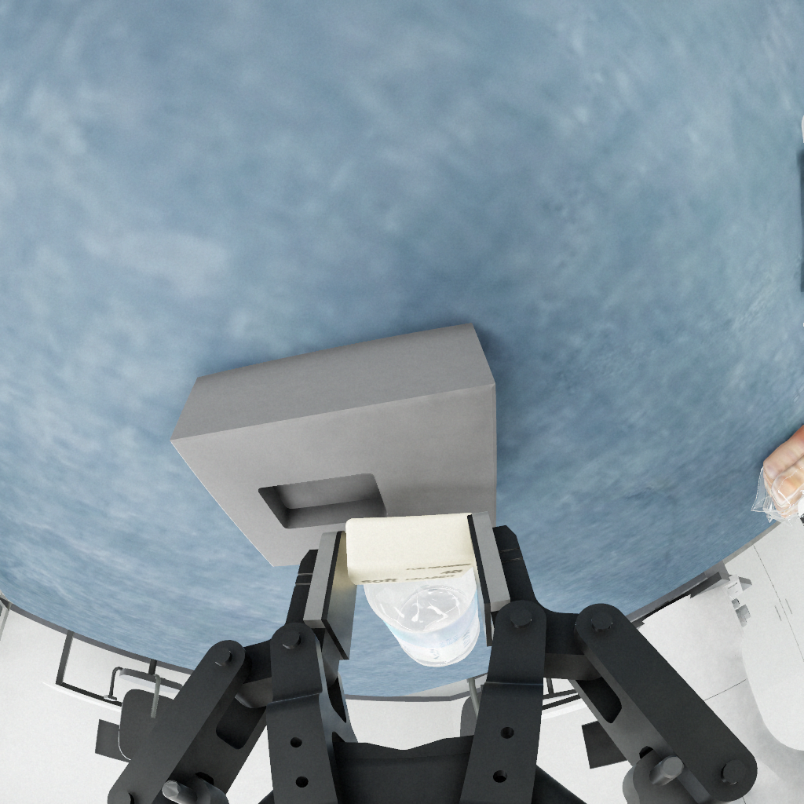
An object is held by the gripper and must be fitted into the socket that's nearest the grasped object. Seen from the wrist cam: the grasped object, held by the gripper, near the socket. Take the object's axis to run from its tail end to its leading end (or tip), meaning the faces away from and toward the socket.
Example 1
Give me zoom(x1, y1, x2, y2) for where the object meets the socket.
zoom(130, 340, 570, 780)
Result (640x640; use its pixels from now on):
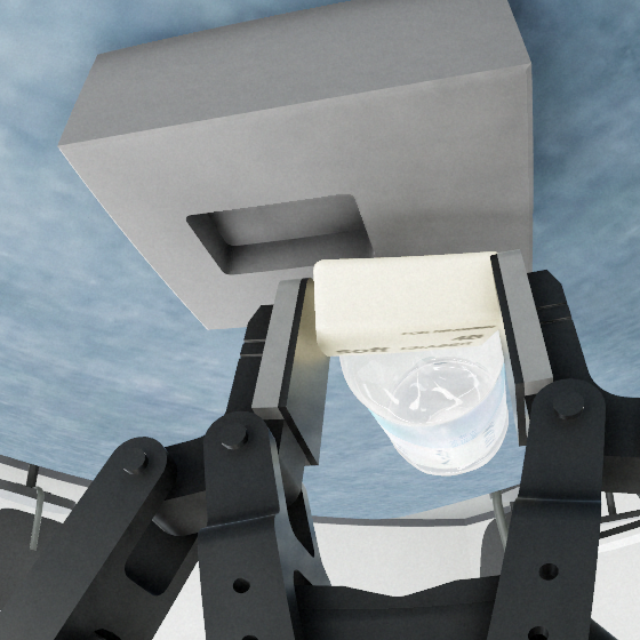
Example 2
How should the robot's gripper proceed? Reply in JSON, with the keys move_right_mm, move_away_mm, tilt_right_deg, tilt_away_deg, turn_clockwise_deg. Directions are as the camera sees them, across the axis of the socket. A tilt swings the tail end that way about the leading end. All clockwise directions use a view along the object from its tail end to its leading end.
{"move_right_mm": -28.2, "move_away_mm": 5.3, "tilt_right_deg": -2, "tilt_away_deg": -12, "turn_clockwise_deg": -15}
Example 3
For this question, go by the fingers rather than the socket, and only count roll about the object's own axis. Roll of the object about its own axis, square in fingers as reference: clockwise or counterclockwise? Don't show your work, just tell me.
clockwise
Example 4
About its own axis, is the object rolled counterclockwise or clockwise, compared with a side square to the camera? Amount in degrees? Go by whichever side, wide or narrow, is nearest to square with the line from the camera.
clockwise, 9 degrees
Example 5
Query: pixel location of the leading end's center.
(403, 273)
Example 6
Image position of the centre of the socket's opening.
(282, 238)
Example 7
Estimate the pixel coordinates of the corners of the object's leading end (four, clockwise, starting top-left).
(313, 257), (502, 247), (475, 285), (315, 294)
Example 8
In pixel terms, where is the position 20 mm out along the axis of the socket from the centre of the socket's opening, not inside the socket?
(278, 310)
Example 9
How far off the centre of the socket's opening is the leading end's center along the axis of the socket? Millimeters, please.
13.7 mm
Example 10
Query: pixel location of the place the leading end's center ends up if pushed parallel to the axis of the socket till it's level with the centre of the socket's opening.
(398, 225)
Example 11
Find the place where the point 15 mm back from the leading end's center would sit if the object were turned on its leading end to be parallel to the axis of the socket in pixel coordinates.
(408, 333)
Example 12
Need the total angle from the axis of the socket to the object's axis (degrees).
12 degrees
